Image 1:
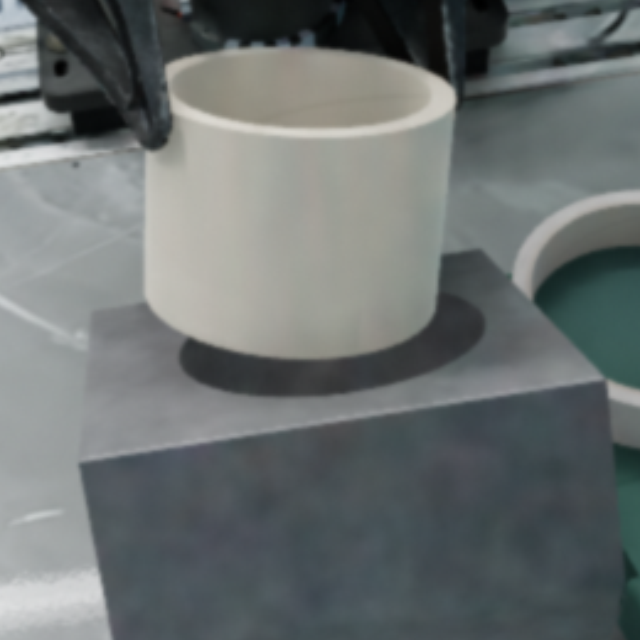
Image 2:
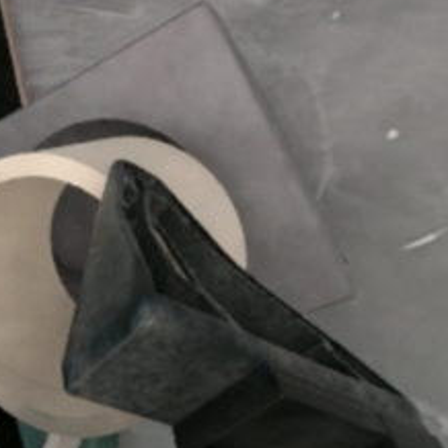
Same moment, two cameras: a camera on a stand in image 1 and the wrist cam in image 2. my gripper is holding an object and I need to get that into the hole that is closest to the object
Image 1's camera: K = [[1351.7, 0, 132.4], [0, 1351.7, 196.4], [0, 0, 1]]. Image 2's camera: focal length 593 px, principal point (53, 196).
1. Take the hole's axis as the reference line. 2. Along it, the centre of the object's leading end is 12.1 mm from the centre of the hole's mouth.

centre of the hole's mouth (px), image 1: (329, 335)
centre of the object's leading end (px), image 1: (288, 290)
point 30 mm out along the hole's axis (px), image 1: (314, 230)
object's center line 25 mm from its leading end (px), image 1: (293, 206)
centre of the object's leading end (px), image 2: (131, 248)
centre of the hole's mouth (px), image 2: (108, 228)
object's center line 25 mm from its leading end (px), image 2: (99, 266)
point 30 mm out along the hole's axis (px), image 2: (86, 252)
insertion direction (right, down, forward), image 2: [0.33, -0.23, 0.92]
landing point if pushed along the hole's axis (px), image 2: (137, 238)
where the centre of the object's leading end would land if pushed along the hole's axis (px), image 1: (294, 330)
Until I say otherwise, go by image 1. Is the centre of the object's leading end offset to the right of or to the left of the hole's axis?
left
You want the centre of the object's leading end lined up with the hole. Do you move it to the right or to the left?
right
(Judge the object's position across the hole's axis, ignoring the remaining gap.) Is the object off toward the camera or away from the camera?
away from the camera
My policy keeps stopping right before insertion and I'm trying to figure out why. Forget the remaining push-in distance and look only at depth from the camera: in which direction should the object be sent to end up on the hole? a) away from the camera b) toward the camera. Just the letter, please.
b
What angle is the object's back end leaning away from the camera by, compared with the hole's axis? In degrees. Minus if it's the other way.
-8
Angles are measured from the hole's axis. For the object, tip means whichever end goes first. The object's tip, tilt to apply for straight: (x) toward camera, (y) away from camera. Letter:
x
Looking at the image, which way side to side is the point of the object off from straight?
Left
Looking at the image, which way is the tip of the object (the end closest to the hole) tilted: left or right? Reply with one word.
left
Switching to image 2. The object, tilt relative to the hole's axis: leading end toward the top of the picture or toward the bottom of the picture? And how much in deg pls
2° down
